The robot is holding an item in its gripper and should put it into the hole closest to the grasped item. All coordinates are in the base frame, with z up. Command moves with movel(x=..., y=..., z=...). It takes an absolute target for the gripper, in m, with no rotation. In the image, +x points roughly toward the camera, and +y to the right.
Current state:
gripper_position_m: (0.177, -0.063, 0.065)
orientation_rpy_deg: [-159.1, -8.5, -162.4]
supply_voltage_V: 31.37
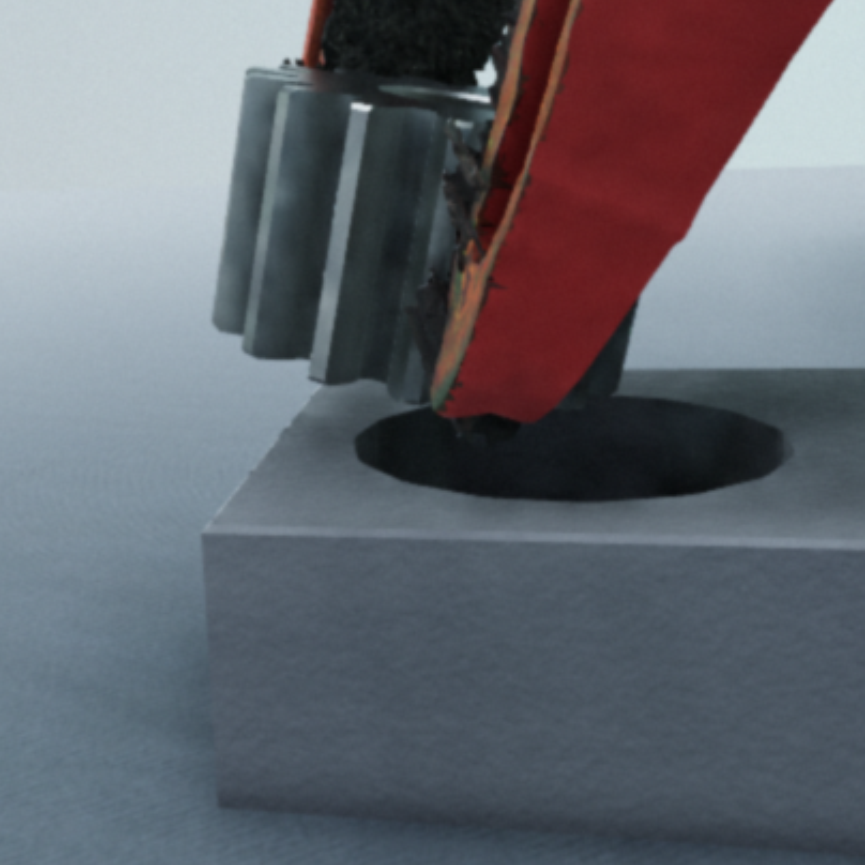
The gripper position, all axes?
(0.177, -0.063, 0.065)

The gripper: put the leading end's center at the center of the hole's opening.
movel(x=0.179, y=-0.048, z=0.055)

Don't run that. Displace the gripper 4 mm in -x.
movel(x=0.173, y=-0.063, z=0.065)

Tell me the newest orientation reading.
[-159.1, -8.5, -162.4]
